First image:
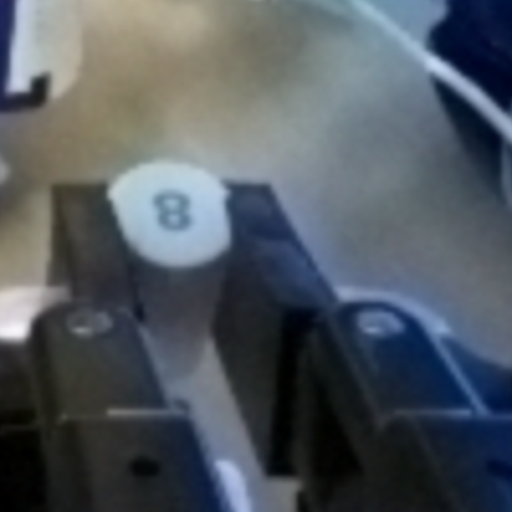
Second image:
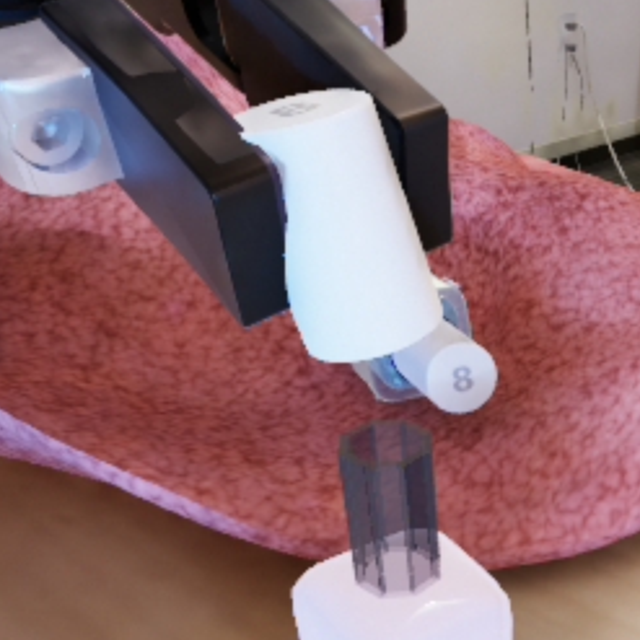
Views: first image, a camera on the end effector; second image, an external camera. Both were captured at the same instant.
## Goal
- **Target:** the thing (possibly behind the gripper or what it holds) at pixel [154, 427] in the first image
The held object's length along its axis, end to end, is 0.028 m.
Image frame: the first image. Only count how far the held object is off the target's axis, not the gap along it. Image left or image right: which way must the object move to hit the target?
Image left

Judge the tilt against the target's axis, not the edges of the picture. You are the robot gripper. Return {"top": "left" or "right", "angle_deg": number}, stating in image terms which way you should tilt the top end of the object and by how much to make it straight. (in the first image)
{"top": "left", "angle_deg": 11}

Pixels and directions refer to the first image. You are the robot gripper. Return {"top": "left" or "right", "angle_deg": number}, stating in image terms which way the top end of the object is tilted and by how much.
{"top": "right", "angle_deg": 11}

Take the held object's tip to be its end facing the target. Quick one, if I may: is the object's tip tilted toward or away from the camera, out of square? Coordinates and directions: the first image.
Away

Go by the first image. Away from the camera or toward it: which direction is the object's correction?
Toward the camera.

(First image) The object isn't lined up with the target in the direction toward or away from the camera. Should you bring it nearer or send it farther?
Nearer

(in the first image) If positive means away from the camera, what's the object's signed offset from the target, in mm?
+2.6 mm
